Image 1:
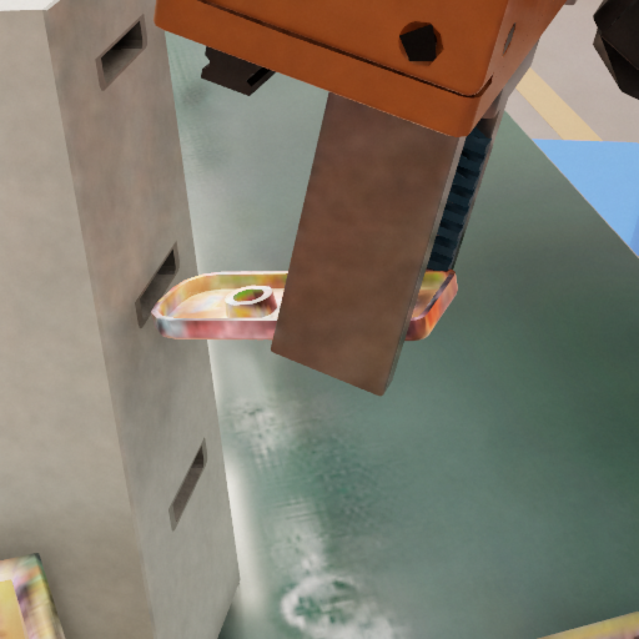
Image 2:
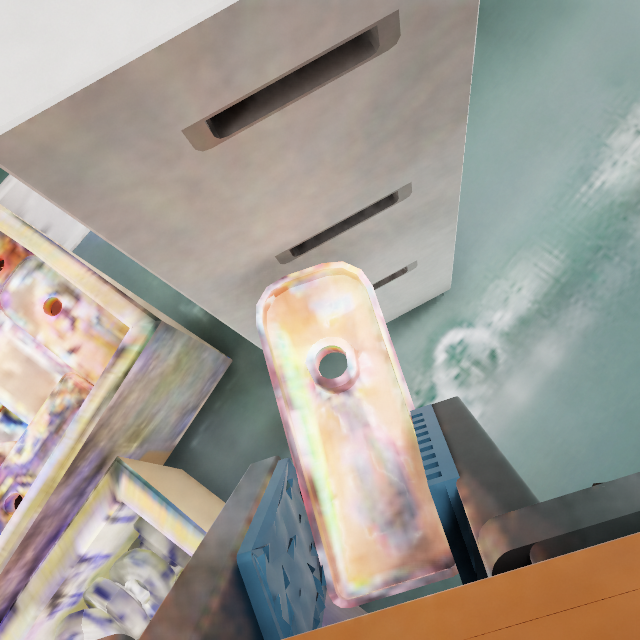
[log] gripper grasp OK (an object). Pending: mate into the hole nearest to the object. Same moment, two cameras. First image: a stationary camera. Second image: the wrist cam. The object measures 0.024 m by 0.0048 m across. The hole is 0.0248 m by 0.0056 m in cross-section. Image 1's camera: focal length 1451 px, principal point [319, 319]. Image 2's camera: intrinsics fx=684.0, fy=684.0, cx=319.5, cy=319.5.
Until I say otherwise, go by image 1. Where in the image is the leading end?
[166, 305]

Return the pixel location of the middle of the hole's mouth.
[158, 284]

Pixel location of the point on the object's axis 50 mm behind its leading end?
[386, 305]

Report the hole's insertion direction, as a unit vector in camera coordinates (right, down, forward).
[-0.98, -0.02, 0.22]

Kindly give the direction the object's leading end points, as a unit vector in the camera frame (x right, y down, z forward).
[-0.91, 0.00, 0.41]

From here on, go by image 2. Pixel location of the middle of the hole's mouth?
[344, 225]

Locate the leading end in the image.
[305, 274]

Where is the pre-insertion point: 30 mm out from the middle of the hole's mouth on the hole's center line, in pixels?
[415, 352]

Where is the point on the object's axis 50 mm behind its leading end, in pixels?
[381, 521]

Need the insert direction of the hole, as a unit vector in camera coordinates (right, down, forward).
[-0.45, -0.86, 0.26]

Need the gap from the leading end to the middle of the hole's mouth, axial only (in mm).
6 mm

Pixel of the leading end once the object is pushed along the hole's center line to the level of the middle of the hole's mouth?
[293, 251]

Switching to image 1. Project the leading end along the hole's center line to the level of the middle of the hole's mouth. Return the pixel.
[141, 305]

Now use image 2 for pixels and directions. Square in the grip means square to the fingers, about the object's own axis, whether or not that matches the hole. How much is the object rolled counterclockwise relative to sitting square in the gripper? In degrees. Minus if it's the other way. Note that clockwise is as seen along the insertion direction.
-3

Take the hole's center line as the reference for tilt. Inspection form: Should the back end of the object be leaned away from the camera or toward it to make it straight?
The back end should be leaned 6° away from the camera.

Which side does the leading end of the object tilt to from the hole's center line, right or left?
Right

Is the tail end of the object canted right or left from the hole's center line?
Left

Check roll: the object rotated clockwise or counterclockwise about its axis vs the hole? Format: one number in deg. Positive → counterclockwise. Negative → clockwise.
-2
